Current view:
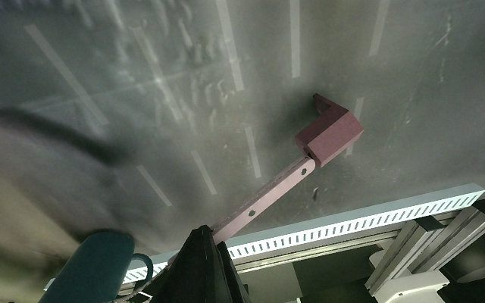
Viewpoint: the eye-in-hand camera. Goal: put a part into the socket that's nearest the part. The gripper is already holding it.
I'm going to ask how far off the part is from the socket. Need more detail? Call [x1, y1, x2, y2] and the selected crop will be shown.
[260, 100, 360, 200]
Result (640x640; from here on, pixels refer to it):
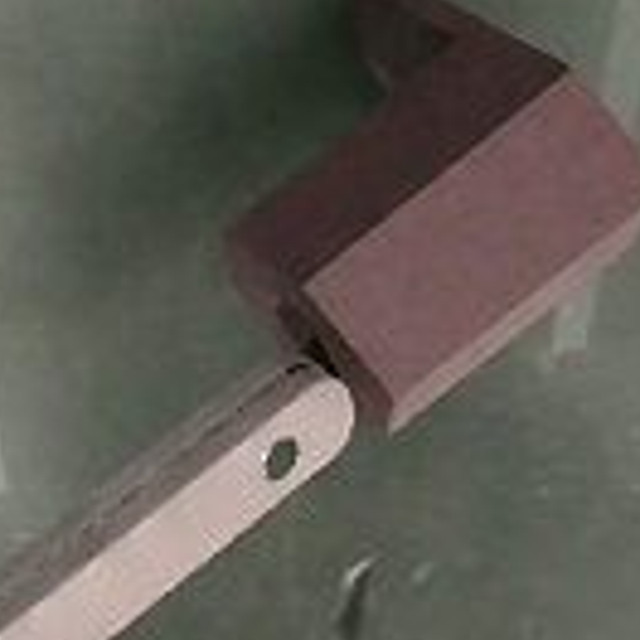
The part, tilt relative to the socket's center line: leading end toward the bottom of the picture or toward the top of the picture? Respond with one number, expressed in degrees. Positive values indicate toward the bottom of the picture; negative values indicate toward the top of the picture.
0
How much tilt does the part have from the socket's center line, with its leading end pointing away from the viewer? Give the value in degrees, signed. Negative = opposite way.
15
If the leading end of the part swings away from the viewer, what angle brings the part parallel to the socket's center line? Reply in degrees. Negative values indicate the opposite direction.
-15
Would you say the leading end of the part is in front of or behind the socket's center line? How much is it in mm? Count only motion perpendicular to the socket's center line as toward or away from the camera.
Can't tell exactly from this view: somewhere between 13 mm in front and 1 mm in front. I'd look again from closer, or from another side.
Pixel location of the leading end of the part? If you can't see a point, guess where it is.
[328, 385]
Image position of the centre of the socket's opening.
[303, 335]
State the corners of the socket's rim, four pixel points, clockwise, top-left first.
[261, 287], [306, 317], [344, 384], [300, 351]
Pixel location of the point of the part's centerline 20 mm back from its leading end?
[196, 490]
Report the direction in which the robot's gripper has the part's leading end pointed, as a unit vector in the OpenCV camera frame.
[0.80, -0.57, 0.17]
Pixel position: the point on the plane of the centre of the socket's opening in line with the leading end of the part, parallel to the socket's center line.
[352, 366]
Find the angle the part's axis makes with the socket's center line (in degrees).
15
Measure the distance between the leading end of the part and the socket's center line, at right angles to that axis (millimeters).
10
